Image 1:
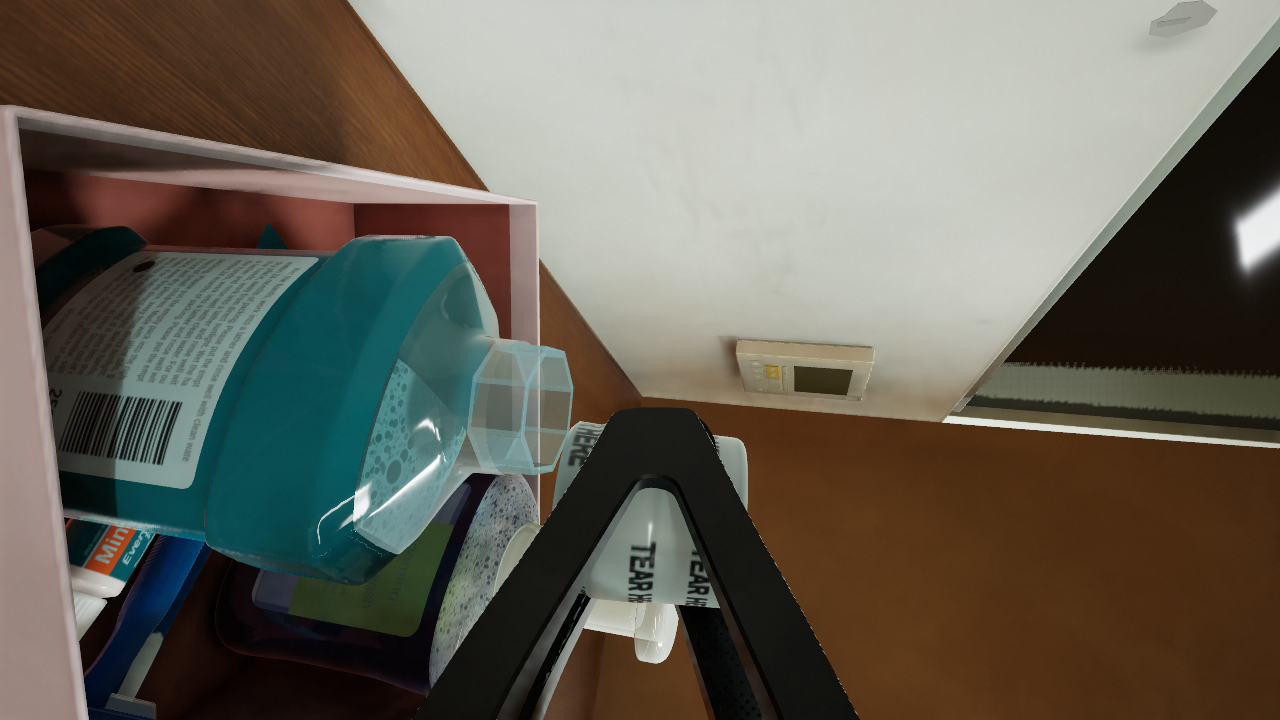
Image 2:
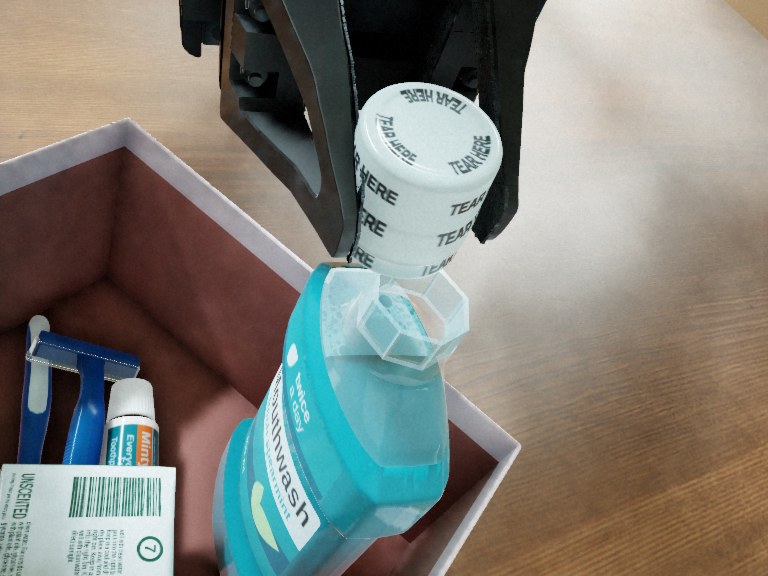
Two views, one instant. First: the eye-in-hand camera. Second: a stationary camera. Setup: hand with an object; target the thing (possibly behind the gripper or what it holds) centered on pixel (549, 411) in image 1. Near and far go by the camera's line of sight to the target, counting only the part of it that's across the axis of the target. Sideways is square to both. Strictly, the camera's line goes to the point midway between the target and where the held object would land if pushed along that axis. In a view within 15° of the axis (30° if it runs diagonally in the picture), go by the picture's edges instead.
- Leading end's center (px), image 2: [395, 227]

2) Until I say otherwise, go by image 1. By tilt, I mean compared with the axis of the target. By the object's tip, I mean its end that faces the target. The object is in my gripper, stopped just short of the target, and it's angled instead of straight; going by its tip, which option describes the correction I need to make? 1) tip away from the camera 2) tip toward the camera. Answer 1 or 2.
1

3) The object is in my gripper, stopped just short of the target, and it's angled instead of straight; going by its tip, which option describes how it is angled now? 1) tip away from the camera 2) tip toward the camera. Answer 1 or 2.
2
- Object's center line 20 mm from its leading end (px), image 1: [670, 514]
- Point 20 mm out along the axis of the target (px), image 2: [459, 243]
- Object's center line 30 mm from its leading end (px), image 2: [430, 139]
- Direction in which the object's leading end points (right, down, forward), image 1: [-0.99, -0.09, 0.06]
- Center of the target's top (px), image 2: [422, 298]
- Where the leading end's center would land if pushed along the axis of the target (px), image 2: [386, 244]

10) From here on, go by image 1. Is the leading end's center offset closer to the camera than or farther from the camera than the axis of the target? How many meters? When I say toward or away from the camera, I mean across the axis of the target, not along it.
Closer, 0.0013 m

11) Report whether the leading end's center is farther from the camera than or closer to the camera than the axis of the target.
Closer
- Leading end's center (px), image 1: [565, 503]
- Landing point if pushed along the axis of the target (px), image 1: [535, 499]
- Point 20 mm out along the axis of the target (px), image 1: [647, 420]
